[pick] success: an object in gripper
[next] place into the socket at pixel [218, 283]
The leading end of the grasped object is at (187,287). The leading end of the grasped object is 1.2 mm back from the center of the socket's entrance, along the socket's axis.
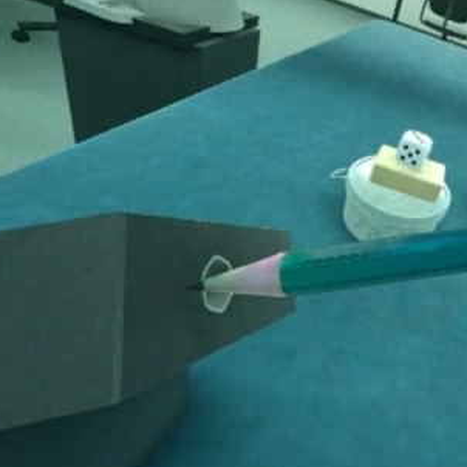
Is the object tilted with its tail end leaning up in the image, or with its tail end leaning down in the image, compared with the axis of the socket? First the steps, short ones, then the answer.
Leading end at (187,287)
30 mm back along its center line: (378,261)
If it were straight, that would be at (377,250)
The difference has a component of 10.6 px down in the image
At about 6.24 px/mm, that's 10.6 / 6.24 = 1.7 mm
Its tail end leans asin(1.7 / 30) = 3° that way, so its leading end points up in the image
=> Down
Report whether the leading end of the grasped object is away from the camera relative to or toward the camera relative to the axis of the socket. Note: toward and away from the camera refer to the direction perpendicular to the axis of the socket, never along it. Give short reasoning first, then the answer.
Leading end at (187,287), socket at (218,283)
Gap along the axis ≈ 1.2 mm
Pushed straight in, it lands at (179,289)
Its miss has a component of 39.4 px toward the camera
Scale that way ≈ 3.67 px/mm
Offset = 39.4 / 3.67 = 10.7 mm
=> Toward
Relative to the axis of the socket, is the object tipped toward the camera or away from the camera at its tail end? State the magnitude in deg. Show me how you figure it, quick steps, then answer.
Leading end at (187,287)
30 mm back along its center line: (378,261)
If it were straight, that would be at (377,250)
The difference has a component of 0.5 px toward the camera
At about 0.79 px/mm, that's 0.5 / 0.79 = 0.6 mm
Its tail end leans asin(0.6 / 30) = 1° that way, so its leading end points away from the camera
=> Toward, 1°
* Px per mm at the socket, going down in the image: 5.6
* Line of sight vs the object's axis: 57°
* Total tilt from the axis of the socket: 3°
